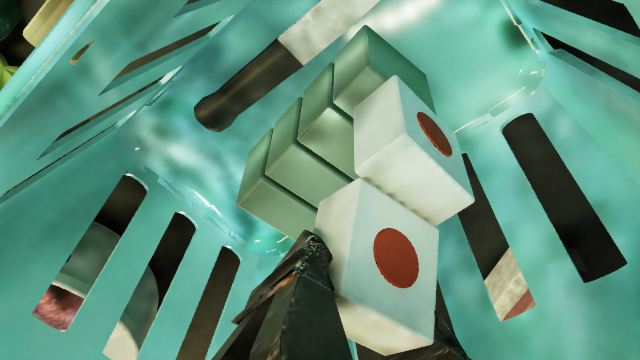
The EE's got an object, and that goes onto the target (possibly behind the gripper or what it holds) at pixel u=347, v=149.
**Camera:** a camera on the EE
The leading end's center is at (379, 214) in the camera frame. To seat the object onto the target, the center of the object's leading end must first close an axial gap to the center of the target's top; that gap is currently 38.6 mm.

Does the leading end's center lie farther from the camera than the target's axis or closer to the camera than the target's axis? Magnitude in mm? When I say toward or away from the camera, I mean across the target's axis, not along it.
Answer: 0.1 mm closer

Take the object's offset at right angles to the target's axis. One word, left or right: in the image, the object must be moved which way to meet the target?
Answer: left

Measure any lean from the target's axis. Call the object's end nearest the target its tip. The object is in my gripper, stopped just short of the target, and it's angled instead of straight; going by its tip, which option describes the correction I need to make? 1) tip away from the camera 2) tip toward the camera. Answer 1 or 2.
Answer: 1

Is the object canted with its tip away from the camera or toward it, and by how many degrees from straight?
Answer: Tip toward the camera, 14.0°

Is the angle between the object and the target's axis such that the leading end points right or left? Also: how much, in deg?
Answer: 9.3° right

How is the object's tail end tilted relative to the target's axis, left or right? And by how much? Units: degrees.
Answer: 9.3° left
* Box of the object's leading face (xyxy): [318, 175, 440, 248]
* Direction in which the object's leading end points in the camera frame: [0.18, -0.78, 0.60]
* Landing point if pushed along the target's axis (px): (374, 148)
